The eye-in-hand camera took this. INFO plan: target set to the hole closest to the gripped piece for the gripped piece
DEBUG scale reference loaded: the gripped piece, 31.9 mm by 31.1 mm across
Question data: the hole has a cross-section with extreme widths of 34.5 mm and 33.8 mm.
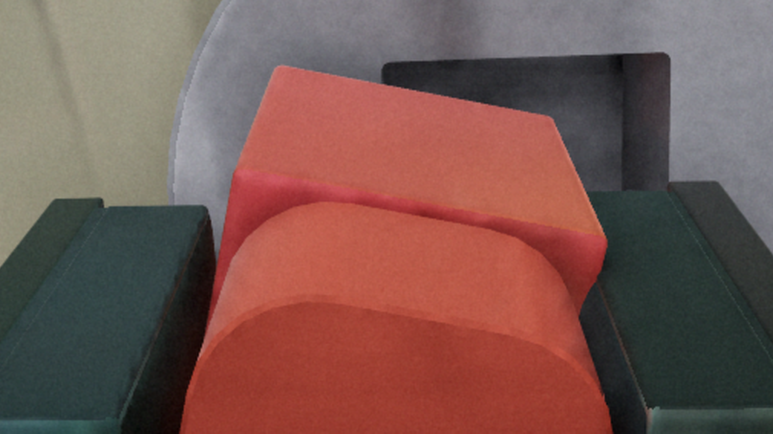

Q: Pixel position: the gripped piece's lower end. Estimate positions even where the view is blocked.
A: (387, 226)

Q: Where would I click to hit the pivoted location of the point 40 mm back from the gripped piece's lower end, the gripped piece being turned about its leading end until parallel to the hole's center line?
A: (389, 386)

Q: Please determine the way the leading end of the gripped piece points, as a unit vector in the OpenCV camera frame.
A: [0.01, -0.24, 0.97]

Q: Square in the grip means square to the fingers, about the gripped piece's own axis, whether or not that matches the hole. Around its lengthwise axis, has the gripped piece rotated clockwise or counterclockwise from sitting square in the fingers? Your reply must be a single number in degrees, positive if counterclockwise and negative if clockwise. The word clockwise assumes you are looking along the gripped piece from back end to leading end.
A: -12

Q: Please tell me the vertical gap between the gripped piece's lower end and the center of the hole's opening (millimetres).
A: 11 mm

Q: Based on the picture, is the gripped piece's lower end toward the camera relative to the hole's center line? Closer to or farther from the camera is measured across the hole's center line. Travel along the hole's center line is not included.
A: yes

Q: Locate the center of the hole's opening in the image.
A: (527, 198)

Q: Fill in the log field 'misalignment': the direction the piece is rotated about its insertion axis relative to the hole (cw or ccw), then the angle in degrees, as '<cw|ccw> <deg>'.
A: cw 13

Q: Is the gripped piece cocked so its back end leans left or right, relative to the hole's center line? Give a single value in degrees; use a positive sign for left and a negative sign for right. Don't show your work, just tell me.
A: 1
